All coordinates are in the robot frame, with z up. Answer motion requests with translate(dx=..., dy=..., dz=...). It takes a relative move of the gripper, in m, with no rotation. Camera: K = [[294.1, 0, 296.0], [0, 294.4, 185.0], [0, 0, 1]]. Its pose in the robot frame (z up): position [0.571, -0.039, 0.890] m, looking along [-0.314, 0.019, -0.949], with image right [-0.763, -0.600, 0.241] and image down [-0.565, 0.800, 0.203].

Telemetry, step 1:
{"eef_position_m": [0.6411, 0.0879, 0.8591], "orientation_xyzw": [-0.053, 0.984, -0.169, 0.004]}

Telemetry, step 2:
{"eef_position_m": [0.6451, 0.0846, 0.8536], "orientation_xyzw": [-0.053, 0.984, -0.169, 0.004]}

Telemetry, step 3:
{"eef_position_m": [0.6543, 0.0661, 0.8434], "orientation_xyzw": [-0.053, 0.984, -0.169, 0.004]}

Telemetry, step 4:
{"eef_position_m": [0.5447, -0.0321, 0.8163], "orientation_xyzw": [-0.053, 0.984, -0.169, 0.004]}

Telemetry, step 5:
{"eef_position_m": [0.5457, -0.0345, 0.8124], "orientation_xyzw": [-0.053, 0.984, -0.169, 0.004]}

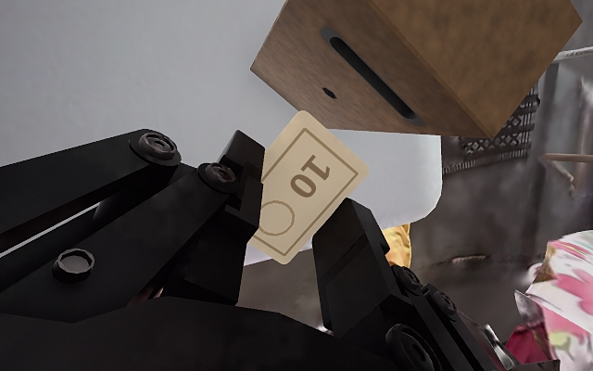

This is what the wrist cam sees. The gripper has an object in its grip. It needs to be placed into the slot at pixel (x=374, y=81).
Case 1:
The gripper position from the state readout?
[0.5457, -0.0345, 0.8124]
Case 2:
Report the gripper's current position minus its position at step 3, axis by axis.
[-0.1086, -0.1006, -0.0310]
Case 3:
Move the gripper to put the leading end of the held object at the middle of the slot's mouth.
translate(dx=0.0053, dy=-0.0129, dz=0.0109)
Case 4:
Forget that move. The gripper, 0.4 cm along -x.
translate(dx=-0.0040, dy=0.0000, dz=0.0000)
